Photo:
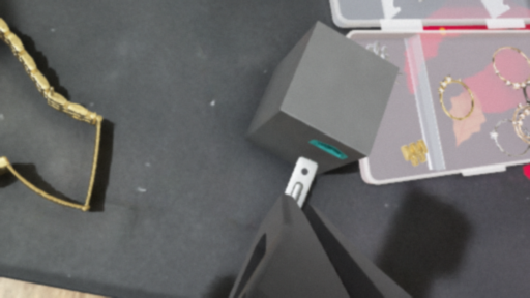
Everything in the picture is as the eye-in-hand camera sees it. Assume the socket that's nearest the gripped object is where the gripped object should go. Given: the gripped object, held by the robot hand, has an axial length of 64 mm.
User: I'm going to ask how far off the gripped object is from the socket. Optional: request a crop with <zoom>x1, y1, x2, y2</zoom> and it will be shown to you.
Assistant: <zoom>260, 120, 370, 230</zoom>
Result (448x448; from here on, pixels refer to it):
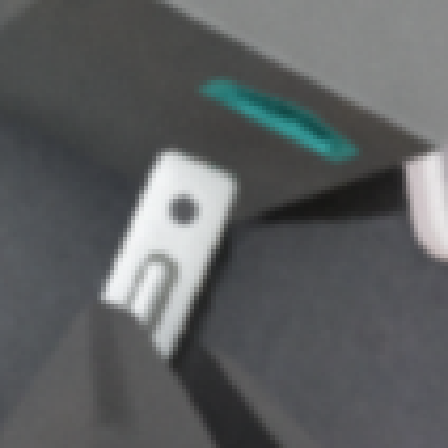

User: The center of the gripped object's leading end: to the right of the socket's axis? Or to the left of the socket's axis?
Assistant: Left

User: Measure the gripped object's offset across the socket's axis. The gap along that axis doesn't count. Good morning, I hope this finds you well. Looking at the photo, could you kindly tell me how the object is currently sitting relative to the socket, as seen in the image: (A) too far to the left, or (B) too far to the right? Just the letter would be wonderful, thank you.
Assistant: A

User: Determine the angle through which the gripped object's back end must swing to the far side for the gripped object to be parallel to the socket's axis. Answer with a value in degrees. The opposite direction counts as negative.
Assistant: -8

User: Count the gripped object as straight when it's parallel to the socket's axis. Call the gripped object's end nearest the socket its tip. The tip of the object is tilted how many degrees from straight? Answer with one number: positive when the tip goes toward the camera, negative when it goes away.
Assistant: +8°
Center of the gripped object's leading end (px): (202, 161)
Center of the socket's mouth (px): (285, 118)
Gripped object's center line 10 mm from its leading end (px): (154, 279)
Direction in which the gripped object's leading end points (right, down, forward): [0.38, -0.91, 0.18]
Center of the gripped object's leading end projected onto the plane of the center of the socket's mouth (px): (228, 95)
